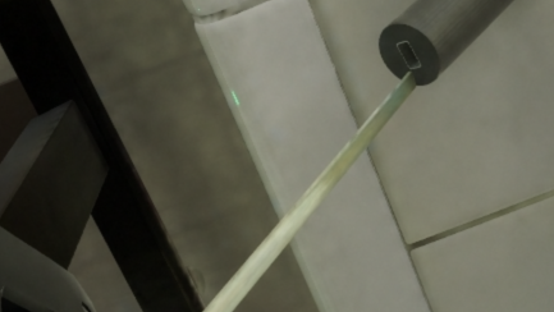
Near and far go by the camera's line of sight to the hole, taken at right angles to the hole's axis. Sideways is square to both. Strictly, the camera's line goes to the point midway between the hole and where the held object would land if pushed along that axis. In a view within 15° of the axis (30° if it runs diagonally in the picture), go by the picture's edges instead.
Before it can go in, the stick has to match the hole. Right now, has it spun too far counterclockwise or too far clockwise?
clockwise
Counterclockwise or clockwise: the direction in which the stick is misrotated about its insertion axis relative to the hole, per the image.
clockwise
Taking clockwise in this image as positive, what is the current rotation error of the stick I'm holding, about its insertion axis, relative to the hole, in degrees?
+14.0°
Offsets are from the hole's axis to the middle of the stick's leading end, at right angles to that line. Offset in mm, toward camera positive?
-4 mm
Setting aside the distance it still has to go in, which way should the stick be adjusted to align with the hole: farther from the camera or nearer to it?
Nearer
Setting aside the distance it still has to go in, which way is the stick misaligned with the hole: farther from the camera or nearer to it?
Farther
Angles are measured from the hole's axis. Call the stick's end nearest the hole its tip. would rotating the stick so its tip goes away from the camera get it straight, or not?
no
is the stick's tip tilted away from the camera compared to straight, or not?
yes
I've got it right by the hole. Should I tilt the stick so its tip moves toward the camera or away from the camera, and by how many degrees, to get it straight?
Tip toward the camera, 12.6°
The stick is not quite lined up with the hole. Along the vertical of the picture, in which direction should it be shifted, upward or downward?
Upward
